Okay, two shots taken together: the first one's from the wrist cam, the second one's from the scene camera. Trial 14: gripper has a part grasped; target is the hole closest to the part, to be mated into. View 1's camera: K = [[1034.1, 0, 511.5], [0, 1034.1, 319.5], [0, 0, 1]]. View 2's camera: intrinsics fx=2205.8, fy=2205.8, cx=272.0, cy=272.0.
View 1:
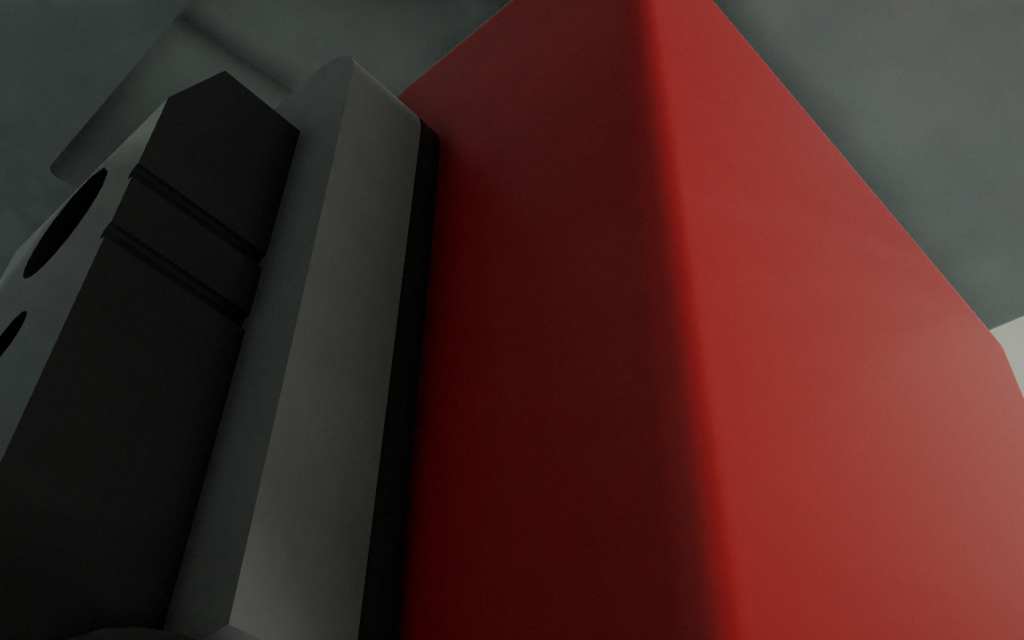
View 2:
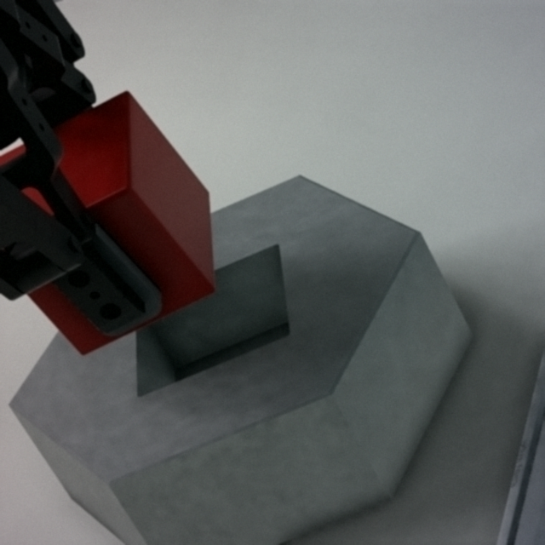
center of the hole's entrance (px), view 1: (429, 171)
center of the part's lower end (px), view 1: (576, 321)
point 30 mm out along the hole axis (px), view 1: (403, 446)
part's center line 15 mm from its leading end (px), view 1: (579, 470)
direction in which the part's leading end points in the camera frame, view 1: [0.03, -0.71, 0.70]
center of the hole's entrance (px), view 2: (209, 318)
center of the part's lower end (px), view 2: (147, 274)
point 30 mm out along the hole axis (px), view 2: (168, 248)
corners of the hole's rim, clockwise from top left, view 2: (135, 303), (279, 243), (290, 334), (137, 398)
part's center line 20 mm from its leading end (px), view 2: (113, 233)
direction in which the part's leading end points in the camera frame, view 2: [0.50, 0.63, 0.59]
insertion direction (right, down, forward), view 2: [0.42, 0.75, 0.52]
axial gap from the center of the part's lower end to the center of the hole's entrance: 20.1 mm
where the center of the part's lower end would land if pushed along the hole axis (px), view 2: (175, 320)
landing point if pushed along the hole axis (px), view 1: (573, 145)

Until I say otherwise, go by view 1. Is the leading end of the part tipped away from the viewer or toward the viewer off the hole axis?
away

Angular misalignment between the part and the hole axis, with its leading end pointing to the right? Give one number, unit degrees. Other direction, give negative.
1

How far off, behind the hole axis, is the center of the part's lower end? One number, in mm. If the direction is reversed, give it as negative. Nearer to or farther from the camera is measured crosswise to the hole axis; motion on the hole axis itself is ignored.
-4.3

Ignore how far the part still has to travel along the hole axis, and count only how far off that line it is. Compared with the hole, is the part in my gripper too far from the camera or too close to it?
It's too close to the camera.

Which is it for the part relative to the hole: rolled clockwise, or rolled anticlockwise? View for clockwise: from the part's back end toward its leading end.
clockwise

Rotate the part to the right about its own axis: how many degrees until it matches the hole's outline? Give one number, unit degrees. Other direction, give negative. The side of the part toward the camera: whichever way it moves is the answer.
-4

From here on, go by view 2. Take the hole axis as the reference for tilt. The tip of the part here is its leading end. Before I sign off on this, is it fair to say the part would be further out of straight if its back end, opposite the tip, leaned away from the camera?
No
